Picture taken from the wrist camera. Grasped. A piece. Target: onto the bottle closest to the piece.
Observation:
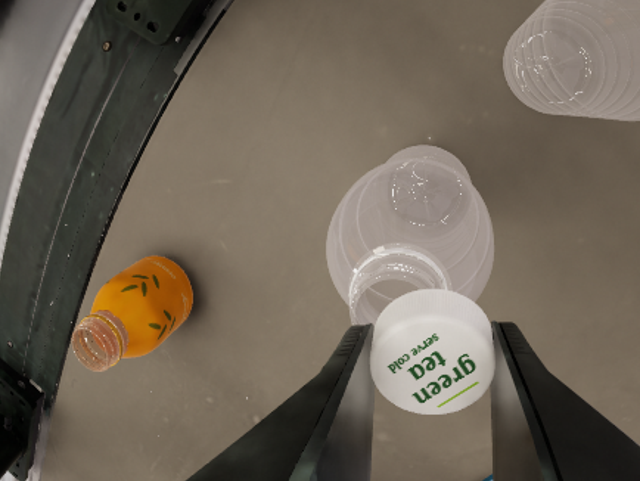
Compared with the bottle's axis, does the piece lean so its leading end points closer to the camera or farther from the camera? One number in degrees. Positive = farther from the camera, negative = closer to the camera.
-7
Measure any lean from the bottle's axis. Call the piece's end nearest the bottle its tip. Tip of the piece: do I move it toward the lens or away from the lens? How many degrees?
Away from the lens, 7°
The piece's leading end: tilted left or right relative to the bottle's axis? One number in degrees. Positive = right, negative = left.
-2
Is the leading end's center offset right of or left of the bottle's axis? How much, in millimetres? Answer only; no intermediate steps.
right, 11 mm
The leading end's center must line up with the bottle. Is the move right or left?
left
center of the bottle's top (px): (394, 316)
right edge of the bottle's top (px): (439, 322)
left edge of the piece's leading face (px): (373, 334)
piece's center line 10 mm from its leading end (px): (432, 365)
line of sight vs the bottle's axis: 26°
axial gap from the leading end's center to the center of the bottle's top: 11 mm
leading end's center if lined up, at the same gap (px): (390, 335)
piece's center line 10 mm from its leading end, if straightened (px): (431, 360)
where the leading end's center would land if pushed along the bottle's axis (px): (433, 322)
